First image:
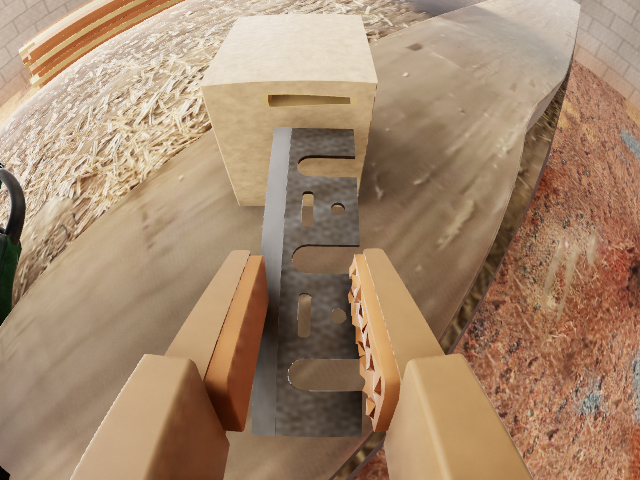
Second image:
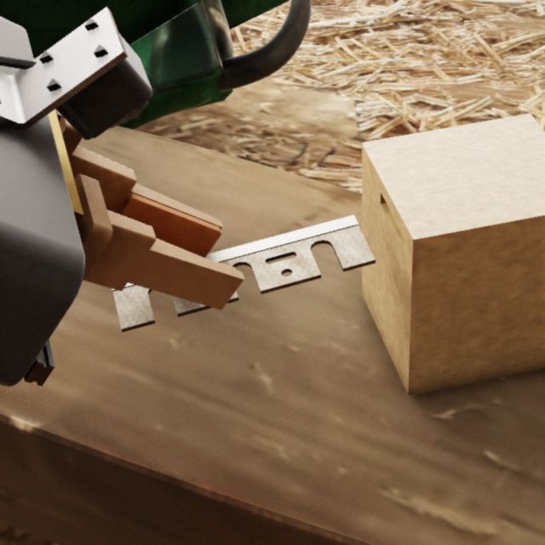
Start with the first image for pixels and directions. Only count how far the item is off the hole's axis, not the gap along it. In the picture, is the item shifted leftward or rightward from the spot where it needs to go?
It's shifted rightward.
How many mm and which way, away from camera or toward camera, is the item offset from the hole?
4.1 mm away from the camera.
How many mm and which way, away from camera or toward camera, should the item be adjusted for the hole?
4.1 mm toward the camera.
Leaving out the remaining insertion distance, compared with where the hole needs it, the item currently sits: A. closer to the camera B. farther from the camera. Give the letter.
B
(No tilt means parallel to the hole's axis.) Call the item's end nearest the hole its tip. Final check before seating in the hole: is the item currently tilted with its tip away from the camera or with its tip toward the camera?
It is tilted with its tip 6° toward the camera.
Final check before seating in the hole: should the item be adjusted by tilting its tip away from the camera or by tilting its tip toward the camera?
It should be adjusted by tilting its tip 6° away from the camera.
